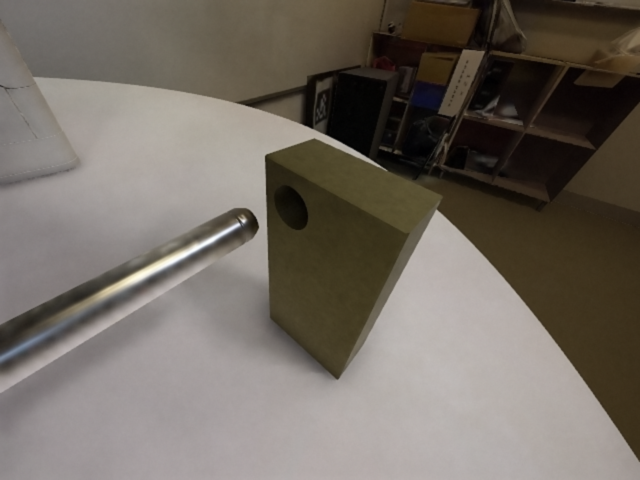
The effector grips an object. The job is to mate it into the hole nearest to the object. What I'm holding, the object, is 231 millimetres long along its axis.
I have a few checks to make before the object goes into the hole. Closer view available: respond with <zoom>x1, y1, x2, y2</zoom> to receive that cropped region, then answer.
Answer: <zoom>150, 120, 360, 330</zoom>
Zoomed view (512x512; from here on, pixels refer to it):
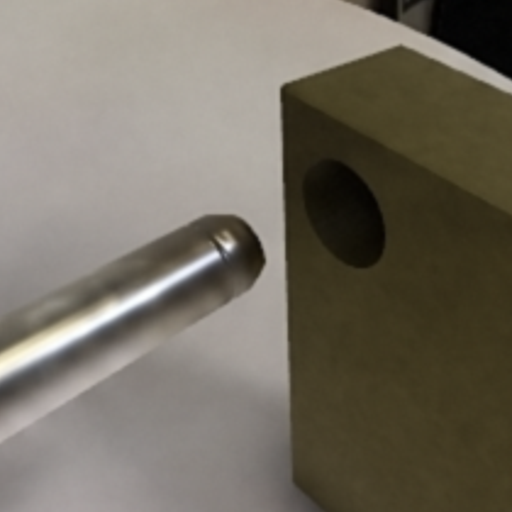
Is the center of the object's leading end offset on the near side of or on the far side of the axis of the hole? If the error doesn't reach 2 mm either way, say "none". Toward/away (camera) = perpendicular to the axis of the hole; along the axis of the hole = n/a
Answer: far side
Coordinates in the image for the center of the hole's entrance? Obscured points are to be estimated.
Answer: (342, 215)
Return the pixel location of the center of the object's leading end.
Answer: (251, 240)
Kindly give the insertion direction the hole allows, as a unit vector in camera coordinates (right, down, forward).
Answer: [0.63, -0.47, 0.61]
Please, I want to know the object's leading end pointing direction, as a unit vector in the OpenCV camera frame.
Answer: [0.65, -0.45, 0.61]
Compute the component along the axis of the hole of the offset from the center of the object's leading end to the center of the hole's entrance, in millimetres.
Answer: 10.4
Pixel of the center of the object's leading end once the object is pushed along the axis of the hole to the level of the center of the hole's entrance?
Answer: (310, 209)
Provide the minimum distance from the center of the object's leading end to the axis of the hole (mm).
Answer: 6.6
